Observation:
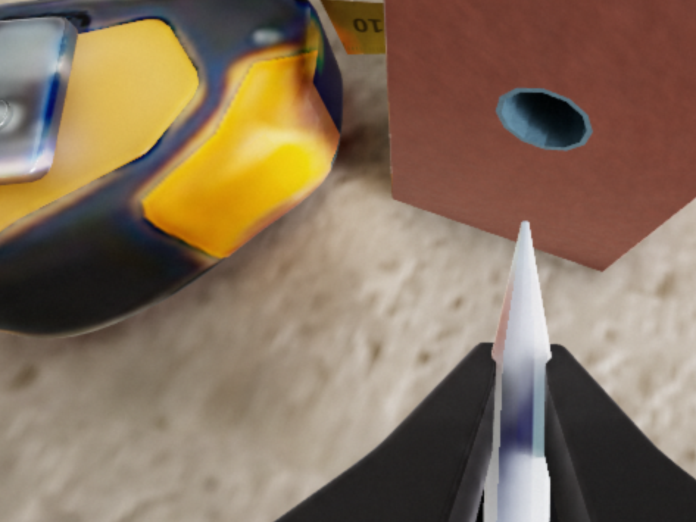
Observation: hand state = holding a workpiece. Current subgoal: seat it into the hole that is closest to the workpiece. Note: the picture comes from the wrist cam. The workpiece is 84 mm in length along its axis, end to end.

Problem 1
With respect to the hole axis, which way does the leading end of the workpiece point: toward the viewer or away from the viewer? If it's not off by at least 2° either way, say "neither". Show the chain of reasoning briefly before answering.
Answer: If it were straight, the workpiece would be seen about 66° from end-on
It's seen about 72° from end-on
Its back end leans 72 - 66 = 6° away from the viewer, so its leading end points toward the viewer
Final answer: toward
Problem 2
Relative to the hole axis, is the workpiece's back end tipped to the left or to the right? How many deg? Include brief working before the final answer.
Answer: Leading end at (525, 222)
30 mm back along its center line: (517, 464)
If it were straight, that would be at (452, 456)
The difference has a component of 66.9 px to the right
At about 8.67 px/mm, that's 66.9 / 8.67 = 7.7 mm
Its back end leans asin(7.7 / 30) = 15° that way, so its leading end points to the left
Final answer: 15° right
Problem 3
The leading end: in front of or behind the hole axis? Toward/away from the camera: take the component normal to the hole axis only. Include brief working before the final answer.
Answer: Leading end at (525, 222), hole at (543, 121)
Gap along the axis ≈ 15.4 mm
Pushed straight in, it lands at (553, 130)
Its miss has a component of 5.6 px away from the viewer
Scale that way ≈ 3.92 px/mm
Offset = 5.6 / 3.92 = 1.4 mm
Final answer: behind
